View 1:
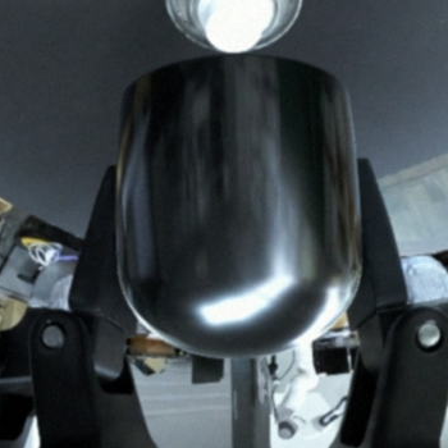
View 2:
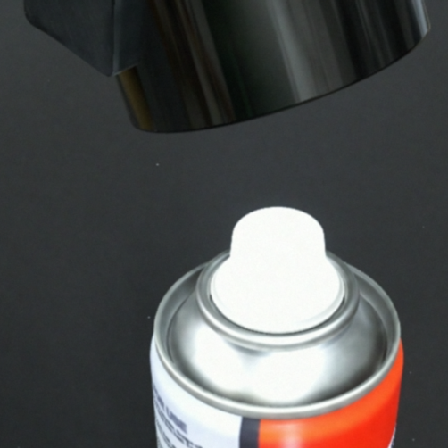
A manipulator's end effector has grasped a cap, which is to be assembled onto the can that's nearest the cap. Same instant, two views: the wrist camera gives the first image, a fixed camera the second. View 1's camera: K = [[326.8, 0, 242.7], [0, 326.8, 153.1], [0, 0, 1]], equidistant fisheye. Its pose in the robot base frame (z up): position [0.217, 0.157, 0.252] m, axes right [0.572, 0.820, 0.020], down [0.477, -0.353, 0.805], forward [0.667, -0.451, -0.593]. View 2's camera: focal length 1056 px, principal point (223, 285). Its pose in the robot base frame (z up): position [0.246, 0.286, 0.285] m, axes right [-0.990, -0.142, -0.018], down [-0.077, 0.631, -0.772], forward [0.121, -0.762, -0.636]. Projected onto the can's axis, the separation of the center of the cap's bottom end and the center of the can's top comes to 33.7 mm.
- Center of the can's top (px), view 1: (233, 31)
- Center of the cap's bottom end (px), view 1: (234, 112)
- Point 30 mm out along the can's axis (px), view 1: (233, 98)
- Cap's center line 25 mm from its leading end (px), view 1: (238, 220)
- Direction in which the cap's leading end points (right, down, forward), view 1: [-0.04, -0.97, 0.24]
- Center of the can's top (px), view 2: (278, 231)
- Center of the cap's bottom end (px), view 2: (276, 70)
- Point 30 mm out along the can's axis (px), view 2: (281, 91)
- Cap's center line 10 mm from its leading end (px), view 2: (258, 13)
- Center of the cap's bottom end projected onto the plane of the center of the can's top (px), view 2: (273, 229)
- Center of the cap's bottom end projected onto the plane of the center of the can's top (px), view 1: (234, 33)

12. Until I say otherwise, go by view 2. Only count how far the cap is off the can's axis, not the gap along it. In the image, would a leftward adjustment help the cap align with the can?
No

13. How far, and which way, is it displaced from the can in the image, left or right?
0.9 mm left

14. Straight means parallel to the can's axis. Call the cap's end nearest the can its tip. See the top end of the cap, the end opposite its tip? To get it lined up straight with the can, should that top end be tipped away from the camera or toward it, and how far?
Toward the camera, 14.1 degrees.

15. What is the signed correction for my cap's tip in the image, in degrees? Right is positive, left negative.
-17.7°

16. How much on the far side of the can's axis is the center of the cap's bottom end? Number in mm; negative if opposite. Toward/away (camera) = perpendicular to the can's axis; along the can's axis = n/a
0.3

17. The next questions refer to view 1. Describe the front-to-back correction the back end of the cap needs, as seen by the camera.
Leaning toward the camera
